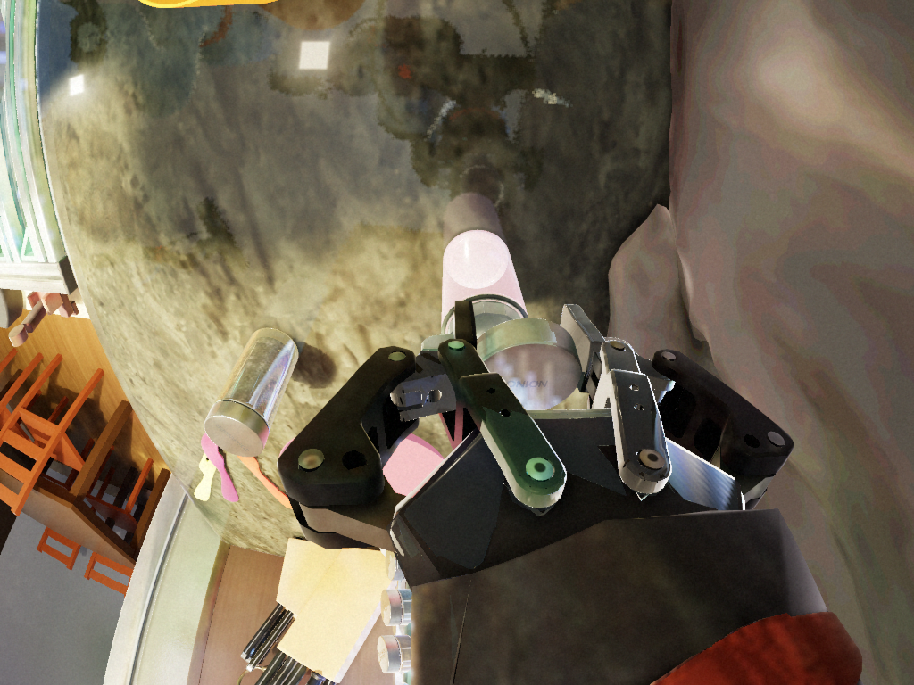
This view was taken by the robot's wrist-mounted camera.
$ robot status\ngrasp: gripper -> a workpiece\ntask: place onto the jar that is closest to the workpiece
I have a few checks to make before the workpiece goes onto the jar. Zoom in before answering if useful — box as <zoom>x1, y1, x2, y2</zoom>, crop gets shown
<zoom>390, 230, 600, 440</zoom>
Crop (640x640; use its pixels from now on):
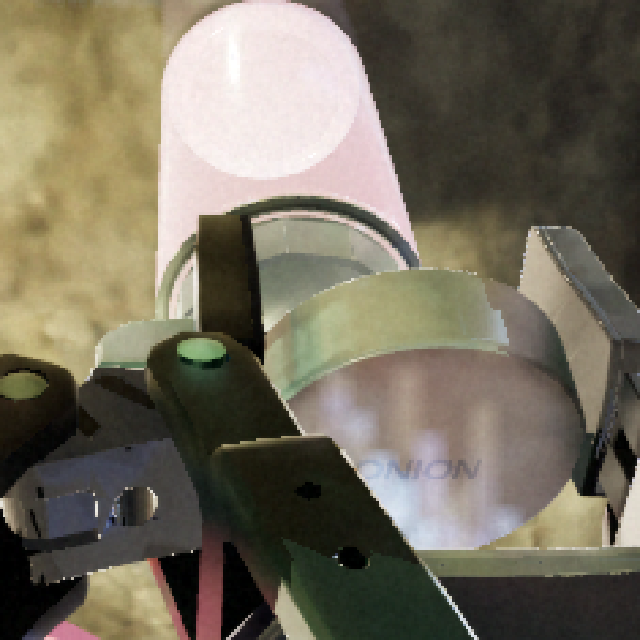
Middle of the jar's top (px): (298, 354)
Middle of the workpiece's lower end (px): (402, 391)
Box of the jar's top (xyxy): [174, 252, 419, 444]
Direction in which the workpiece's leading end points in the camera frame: [-0.02, -0.71, 0.70]
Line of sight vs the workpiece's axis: 49°

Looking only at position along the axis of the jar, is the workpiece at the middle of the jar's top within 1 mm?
No
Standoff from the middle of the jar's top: 23.2 mm
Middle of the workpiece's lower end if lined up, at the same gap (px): (311, 462)
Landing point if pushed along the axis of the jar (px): (379, 286)

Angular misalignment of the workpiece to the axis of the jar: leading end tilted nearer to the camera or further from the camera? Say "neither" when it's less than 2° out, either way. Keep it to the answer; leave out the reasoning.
Nearer

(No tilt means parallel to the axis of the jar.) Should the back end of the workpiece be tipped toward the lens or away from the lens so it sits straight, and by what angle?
Toward the lens, 6°

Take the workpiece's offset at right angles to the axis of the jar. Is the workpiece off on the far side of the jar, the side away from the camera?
No

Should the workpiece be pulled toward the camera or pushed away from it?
pushed

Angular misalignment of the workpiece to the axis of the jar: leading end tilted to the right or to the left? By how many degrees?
1° right

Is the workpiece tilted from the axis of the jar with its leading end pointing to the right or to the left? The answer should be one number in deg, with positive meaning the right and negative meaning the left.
1

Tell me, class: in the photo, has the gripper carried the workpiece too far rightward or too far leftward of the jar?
It has carried it too far rightward.
